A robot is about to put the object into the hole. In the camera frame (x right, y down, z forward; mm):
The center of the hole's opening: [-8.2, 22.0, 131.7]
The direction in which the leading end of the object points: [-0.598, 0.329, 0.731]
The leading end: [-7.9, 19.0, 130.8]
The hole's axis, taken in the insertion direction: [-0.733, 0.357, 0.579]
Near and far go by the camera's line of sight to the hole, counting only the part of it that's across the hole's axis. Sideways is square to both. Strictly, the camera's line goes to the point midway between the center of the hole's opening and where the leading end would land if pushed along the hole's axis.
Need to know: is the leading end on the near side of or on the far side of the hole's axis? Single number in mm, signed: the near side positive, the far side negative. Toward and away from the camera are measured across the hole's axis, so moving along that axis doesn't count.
0.3
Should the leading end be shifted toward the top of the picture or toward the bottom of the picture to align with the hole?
Down
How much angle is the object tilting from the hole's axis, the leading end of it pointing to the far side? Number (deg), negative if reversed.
11.8
